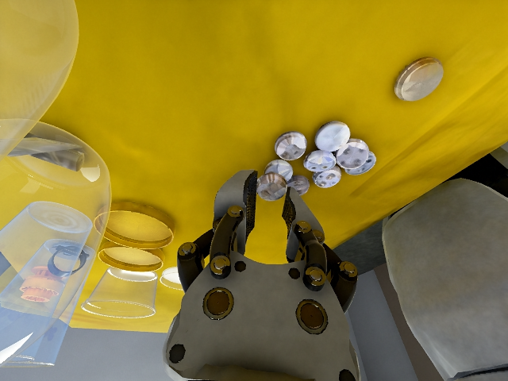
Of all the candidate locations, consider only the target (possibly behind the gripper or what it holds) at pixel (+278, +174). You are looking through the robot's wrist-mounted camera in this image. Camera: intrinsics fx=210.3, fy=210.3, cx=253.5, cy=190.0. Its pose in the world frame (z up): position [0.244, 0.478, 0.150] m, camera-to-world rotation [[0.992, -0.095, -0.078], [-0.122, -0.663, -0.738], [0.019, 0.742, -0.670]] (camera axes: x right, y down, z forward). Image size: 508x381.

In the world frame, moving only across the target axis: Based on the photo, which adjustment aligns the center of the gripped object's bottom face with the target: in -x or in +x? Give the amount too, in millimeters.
+x, 7.6 mm
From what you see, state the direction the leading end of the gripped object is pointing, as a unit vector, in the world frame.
[-0.01, -0.15, -0.99]
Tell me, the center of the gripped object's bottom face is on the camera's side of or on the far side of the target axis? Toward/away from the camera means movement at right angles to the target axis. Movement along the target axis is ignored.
Camera's side
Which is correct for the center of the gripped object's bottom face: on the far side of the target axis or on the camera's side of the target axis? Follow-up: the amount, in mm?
Camera's side, 6.0 mm
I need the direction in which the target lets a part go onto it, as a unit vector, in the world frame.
[0.00, 0.00, -1.00]
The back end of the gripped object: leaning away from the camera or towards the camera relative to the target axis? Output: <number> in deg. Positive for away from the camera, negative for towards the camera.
-9
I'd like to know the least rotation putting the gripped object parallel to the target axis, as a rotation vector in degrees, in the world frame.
[9, -1, 0]
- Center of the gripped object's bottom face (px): (271, 185)
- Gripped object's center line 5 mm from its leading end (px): (271, 189)
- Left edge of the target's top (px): (264, 176)
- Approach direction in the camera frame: [-0.02, -0.74, 0.67]
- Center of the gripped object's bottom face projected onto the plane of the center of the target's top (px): (269, 170)
